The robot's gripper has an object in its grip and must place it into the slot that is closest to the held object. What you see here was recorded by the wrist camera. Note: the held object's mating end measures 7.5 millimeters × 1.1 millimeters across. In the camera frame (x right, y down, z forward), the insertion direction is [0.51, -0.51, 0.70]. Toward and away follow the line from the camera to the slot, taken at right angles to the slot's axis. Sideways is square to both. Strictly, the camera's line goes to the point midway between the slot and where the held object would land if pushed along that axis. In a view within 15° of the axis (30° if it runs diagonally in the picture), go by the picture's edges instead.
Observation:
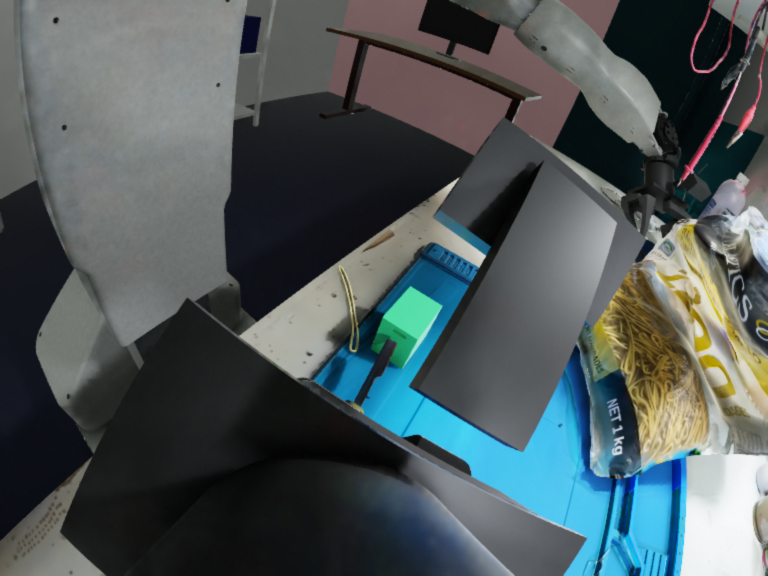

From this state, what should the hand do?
Swing the object's tail end 8° left and 6° to the near side, pivoting on its leading end. Roll it 11° counterclockwise, as seen from its tail end. Then guide it straight in.
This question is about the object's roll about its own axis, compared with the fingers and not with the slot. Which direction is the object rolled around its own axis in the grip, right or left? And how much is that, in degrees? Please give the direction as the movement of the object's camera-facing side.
Can't tell exactly from this view: somewhere between 25° left and 3° right. A closer look or another angle would help.
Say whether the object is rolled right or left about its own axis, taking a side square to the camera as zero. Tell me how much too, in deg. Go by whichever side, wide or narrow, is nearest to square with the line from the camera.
Can't tell exactly from this view: somewhere between 13° left and 15° right. I'd look again from closer, or from another side.
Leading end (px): (393, 340)
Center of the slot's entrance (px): (399, 333)
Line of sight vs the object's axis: 57°
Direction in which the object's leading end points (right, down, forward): [0.43, -0.64, 0.63]
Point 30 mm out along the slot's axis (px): (371, 368)
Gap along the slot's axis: 7.0 mm
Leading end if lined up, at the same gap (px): (393, 341)
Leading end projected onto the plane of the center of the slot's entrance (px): (399, 333)
